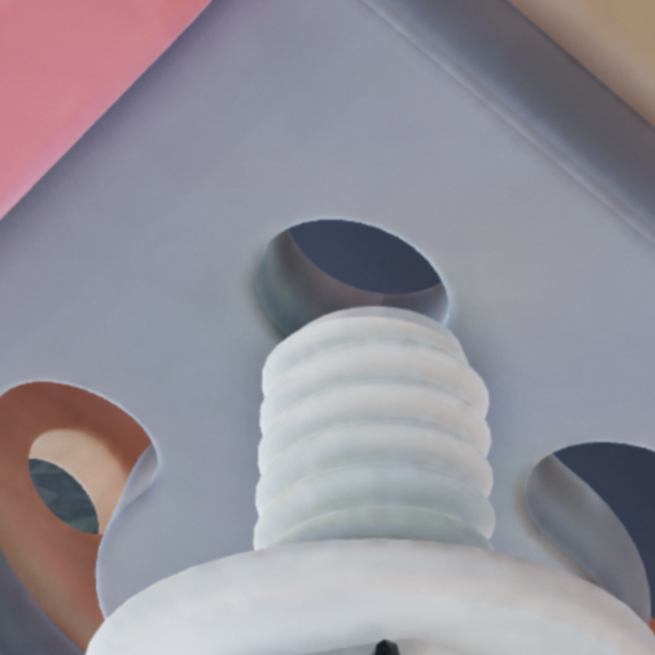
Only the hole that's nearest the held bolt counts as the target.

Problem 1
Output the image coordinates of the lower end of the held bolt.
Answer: (368, 358)
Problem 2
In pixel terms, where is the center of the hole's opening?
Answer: (350, 298)
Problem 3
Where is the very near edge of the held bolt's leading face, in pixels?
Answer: (392, 297)
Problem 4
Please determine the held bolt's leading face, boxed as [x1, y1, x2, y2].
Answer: [267, 296, 468, 414]
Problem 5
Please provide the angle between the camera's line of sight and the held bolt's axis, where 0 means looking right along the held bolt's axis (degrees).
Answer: 54°
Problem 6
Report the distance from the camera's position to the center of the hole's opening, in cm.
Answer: 12.9 cm
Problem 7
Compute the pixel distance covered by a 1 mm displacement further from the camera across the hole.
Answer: 8.8
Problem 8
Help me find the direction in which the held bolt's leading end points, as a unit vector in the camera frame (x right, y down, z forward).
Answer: [0.01, -0.77, 0.64]
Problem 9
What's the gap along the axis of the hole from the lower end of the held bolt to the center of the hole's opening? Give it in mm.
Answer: 14 mm
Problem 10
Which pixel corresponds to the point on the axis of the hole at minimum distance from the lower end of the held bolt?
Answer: (301, 435)
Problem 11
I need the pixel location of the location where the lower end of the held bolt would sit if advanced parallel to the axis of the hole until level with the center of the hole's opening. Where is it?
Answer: (414, 219)
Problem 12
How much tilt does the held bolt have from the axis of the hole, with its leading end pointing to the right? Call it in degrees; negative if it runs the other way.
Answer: -15
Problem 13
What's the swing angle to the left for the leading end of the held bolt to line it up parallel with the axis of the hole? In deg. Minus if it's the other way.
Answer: -15
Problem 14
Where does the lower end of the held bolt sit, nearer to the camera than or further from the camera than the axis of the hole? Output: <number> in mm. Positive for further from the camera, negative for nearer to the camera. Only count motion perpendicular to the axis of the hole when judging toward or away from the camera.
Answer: -10
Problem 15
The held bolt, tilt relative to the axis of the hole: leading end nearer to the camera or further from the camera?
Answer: nearer
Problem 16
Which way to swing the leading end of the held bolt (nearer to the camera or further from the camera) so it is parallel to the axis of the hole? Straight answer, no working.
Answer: further
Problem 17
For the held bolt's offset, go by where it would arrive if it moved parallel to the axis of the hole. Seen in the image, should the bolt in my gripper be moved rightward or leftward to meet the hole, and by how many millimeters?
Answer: Leftward, 3 mm
